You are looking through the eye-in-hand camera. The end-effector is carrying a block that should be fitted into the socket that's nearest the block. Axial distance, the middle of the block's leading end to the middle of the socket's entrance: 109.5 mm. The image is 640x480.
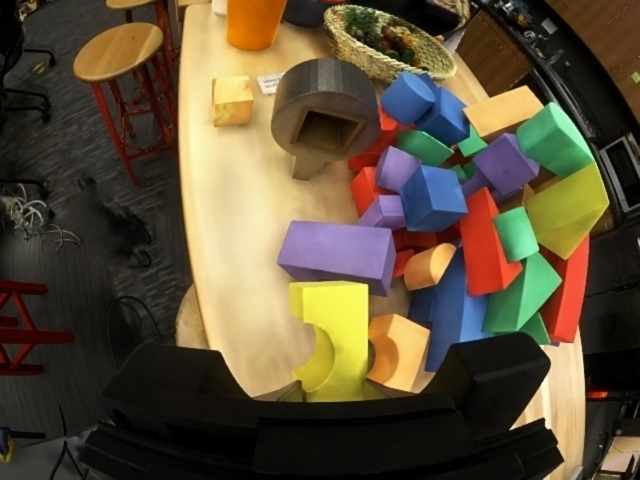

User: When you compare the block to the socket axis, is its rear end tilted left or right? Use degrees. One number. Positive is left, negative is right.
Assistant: -1
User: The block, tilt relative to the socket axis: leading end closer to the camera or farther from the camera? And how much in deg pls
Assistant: closer, 14°
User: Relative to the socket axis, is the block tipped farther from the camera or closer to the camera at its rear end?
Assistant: farther
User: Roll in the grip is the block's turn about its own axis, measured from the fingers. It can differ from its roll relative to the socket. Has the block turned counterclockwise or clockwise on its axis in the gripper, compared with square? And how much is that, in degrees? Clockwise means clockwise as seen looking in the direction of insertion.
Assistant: clockwise, 19°
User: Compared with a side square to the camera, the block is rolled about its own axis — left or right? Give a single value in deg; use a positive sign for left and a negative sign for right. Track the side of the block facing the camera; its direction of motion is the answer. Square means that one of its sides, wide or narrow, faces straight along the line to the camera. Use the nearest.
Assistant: -19
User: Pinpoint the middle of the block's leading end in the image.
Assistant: (326, 283)
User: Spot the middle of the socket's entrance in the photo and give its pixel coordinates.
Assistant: (326, 132)
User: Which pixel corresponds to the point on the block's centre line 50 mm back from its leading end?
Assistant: (327, 365)
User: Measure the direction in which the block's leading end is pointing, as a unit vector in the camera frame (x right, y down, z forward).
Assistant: [-0.02, -1.00, 0.08]
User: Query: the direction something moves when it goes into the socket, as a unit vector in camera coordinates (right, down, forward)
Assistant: [0.00, -0.95, 0.32]
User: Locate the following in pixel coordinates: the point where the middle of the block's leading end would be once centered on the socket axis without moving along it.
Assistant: (327, 283)
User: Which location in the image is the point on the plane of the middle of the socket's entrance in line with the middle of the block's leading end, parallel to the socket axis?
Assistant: (325, 131)
